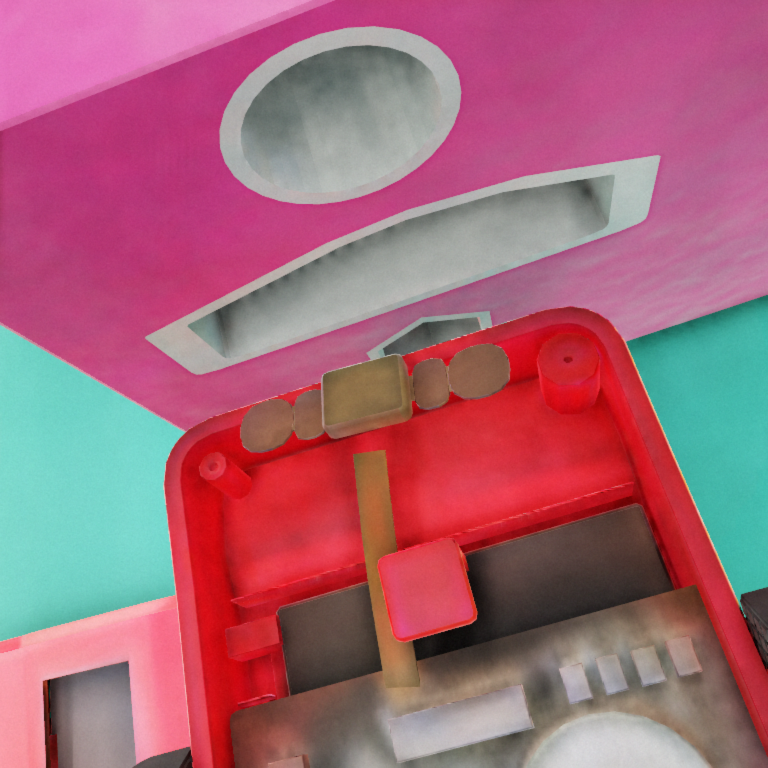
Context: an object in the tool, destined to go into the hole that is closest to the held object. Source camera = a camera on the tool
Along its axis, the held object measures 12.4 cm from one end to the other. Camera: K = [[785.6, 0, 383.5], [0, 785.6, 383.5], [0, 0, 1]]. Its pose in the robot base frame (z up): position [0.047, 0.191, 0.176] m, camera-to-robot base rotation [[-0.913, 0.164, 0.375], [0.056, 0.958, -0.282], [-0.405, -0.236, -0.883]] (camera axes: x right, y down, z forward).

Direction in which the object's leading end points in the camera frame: [-0.22, -0.86, 0.47]
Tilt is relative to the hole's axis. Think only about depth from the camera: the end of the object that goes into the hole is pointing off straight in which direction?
Away from the camera
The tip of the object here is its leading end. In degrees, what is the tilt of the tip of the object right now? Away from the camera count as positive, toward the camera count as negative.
+7°
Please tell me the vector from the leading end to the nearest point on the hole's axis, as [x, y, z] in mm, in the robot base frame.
[-6.7, -1.6, -2.1]
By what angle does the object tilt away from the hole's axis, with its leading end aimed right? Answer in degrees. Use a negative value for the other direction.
1
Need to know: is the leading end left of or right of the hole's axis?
Left
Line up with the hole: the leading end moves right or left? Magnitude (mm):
Right, 7.2 mm
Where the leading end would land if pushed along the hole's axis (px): (352, 279)
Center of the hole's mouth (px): (399, 265)
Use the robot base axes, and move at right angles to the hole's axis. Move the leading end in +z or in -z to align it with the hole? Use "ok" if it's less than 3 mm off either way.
ok
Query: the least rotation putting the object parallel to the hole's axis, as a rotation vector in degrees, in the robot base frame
[-7, -2, -1]
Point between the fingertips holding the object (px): (478, 761)
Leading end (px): (380, 377)
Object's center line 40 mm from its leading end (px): (457, 679)
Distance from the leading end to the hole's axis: 7.2 mm
